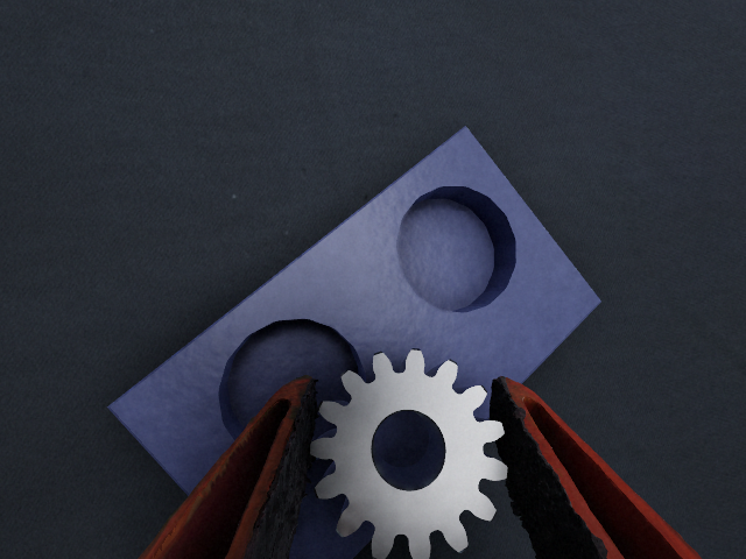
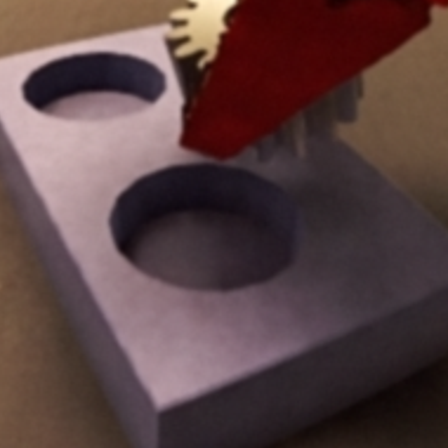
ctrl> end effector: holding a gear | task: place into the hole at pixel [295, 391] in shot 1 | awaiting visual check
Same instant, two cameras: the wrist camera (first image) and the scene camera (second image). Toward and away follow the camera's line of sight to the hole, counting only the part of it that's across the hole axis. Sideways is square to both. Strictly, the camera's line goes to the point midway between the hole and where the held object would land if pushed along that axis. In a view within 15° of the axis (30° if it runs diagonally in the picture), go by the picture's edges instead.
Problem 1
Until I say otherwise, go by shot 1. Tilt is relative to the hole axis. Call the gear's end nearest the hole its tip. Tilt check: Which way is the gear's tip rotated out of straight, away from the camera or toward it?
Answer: The tip is rotated 17° away from the camera.
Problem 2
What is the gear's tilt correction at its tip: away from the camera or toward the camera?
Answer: The tip needs 17° toward the camera.
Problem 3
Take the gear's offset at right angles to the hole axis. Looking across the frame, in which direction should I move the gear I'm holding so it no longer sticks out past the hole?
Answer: To the left.
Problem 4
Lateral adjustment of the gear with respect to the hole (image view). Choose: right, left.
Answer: Left
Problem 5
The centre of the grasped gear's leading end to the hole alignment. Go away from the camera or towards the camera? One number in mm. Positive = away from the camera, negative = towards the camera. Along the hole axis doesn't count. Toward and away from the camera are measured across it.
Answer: -21.7
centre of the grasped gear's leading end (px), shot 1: (401, 436)
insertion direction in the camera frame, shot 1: [-0.20, 0.08, 0.98]
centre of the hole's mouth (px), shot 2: (207, 219)
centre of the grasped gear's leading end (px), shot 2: (275, 101)
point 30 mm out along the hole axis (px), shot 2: (215, 102)
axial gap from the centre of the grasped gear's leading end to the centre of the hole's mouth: 16.1 mm
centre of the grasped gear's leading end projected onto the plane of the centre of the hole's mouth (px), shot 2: (269, 156)
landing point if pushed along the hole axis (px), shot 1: (387, 420)
